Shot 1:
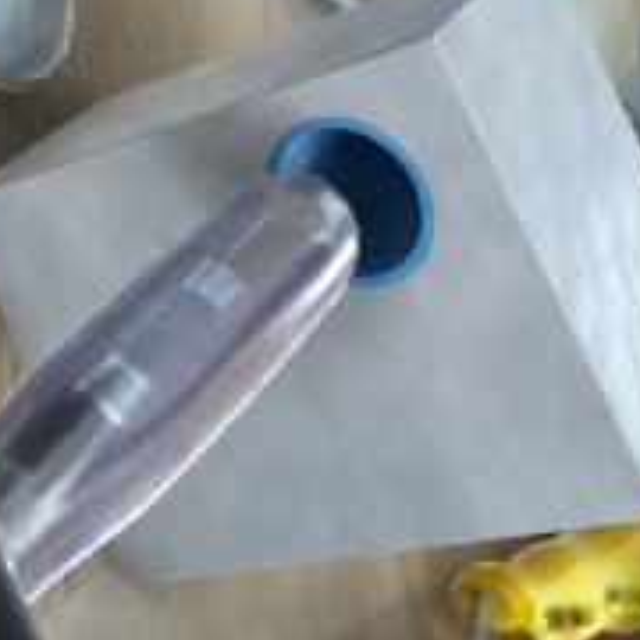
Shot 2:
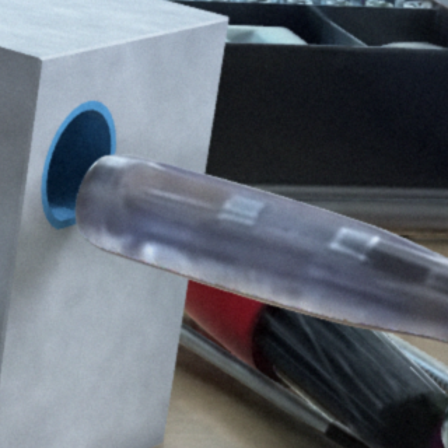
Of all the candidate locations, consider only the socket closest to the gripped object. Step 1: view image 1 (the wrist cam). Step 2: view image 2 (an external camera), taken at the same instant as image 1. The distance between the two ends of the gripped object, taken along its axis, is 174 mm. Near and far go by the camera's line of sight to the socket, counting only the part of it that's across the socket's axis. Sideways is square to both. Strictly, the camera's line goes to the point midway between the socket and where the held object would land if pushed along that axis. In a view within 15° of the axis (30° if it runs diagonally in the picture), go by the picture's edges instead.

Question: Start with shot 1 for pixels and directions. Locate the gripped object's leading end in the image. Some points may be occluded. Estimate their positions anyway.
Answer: x=307, y=222

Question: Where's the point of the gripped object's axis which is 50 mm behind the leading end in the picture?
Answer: x=89, y=436

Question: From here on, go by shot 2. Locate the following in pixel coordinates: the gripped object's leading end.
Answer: x=93, y=195

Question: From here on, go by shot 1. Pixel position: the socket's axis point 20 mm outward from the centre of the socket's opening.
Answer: x=276, y=276

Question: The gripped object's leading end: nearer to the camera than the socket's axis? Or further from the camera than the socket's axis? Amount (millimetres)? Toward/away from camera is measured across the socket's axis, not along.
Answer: Further, 4 mm

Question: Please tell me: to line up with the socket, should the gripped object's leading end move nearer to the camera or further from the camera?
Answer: Nearer

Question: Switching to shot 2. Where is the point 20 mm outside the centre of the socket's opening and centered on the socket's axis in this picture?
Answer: x=180, y=197

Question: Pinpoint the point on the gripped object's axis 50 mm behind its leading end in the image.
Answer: x=354, y=275

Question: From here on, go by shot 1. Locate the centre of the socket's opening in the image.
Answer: x=346, y=202

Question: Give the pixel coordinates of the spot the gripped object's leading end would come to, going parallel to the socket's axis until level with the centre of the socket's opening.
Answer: x=318, y=211

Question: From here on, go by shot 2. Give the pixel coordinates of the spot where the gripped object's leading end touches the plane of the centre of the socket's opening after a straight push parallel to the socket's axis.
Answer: x=76, y=190

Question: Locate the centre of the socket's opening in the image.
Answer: x=79, y=166

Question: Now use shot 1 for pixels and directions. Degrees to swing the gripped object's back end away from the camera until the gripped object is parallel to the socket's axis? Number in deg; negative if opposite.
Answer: +1

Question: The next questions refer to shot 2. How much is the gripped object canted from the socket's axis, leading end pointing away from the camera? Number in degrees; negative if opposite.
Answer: +1

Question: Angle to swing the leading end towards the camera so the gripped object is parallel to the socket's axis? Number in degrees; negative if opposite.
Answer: +1

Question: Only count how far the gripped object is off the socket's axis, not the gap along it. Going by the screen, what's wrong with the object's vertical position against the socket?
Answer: It's low

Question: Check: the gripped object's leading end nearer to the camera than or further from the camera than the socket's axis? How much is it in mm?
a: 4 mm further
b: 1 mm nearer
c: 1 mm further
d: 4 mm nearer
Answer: c
